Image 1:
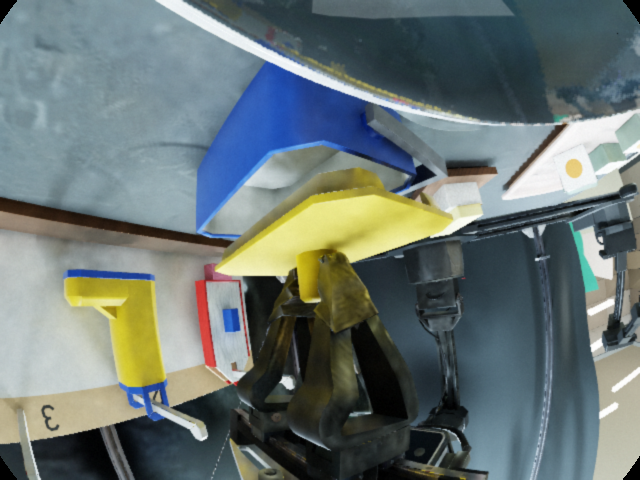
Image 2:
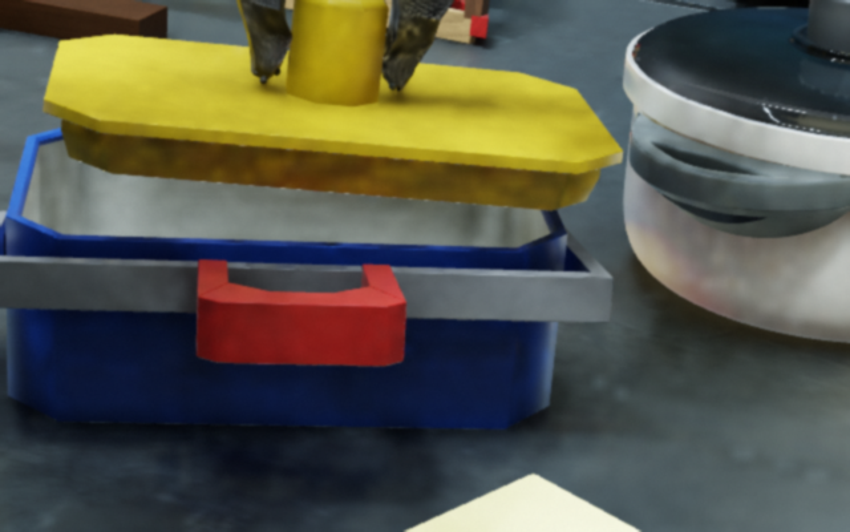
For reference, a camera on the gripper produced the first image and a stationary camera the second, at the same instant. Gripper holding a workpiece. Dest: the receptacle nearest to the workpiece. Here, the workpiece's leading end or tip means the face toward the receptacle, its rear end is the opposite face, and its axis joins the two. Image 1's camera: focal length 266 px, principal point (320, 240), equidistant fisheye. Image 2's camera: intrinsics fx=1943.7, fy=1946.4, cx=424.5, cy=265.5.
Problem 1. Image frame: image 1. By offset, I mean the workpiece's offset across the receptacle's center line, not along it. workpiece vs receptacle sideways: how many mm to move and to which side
11.7 mm, left
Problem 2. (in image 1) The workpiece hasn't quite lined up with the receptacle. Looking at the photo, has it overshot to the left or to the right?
It has overshot to the right.
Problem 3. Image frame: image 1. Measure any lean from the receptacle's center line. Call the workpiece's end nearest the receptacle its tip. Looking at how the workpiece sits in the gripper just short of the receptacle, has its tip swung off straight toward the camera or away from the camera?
Its tip has swung 5° away from the camera.
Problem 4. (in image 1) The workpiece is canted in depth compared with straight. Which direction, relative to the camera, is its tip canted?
Away from the camera
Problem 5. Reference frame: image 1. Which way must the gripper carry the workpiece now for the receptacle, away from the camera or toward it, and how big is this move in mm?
Away from the camera, 0.9 mm.
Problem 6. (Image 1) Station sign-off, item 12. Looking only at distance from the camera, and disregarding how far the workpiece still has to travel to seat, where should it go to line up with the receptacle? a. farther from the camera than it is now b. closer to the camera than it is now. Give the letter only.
a
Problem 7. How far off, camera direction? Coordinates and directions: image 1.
0.9 mm too close to the camera.
